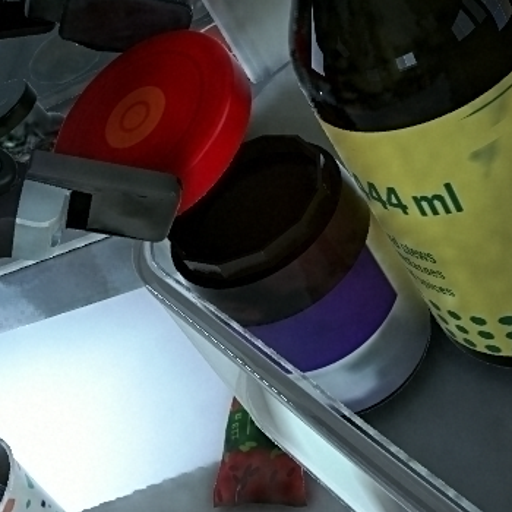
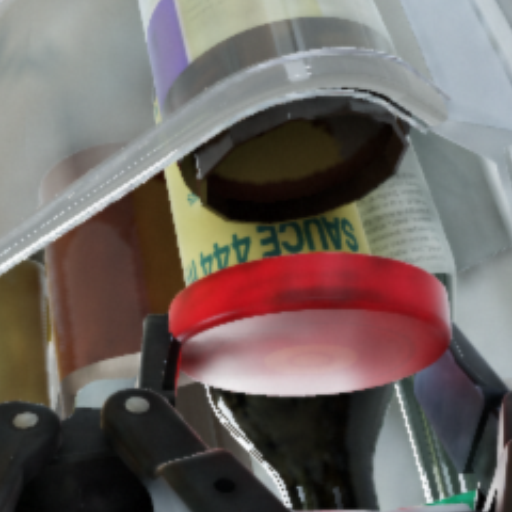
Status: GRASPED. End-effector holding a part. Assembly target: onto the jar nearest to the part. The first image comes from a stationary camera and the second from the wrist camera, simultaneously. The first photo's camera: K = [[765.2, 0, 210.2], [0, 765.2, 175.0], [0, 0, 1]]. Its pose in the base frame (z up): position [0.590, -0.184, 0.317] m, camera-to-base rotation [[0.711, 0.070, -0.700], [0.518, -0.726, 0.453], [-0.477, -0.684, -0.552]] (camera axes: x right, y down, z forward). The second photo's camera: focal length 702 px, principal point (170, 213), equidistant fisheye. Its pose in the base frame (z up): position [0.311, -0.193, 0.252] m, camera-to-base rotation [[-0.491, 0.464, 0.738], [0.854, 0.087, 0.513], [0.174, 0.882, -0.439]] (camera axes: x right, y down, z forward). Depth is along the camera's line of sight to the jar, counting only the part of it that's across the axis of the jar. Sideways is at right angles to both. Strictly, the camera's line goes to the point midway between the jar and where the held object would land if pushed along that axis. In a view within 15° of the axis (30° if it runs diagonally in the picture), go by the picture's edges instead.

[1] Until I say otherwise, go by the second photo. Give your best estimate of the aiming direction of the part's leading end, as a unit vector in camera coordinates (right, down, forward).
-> [0.03, -0.86, 0.50]
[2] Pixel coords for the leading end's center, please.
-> (308, 314)
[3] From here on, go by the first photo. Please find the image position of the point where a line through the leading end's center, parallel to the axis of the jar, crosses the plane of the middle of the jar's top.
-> (220, 224)
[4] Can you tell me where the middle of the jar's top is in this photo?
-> (241, 195)
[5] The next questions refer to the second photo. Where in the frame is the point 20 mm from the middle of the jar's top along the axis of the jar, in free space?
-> (326, 244)
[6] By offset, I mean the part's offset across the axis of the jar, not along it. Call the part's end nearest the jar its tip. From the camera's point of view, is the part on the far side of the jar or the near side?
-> The near side
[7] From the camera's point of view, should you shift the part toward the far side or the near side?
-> The far side
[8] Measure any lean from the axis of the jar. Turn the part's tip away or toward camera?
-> toward
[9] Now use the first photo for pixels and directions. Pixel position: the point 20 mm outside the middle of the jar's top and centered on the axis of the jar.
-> (212, 152)
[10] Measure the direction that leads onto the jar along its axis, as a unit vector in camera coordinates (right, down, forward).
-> [0.48, 0.68, 0.55]
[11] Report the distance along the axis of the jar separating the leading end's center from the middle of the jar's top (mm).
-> 39 mm
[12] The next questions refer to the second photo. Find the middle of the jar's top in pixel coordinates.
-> (305, 176)
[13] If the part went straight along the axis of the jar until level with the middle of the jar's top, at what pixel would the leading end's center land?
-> (269, 168)
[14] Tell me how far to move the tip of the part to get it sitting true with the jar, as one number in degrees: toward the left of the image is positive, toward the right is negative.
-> 10°
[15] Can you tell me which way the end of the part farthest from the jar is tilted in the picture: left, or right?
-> Left
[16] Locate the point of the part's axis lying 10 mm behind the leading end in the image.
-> (310, 355)
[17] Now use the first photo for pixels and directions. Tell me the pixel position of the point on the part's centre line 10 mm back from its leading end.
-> (136, 118)
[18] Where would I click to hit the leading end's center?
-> (157, 137)
